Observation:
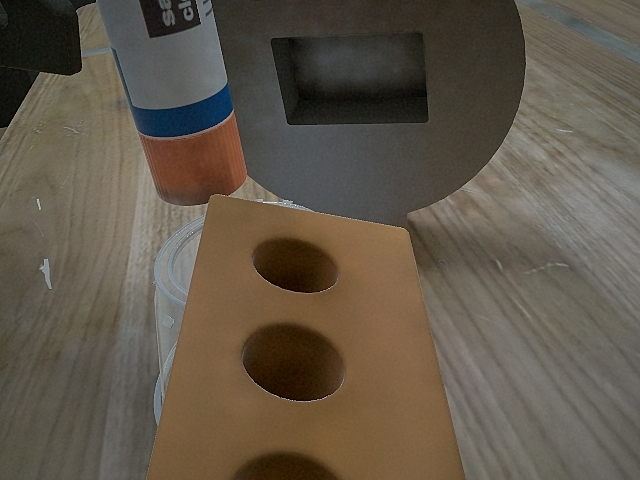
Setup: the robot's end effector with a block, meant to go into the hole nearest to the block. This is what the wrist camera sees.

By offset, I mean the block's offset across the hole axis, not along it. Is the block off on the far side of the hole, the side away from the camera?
Yes
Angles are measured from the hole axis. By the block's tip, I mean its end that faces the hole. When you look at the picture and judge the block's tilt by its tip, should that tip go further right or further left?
The tip should go further right.
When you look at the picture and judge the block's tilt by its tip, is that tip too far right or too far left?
The tip is too far left.
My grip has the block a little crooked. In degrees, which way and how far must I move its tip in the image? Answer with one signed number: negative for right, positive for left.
-10°
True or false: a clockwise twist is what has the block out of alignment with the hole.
True
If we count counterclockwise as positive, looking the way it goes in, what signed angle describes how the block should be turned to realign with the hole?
19°
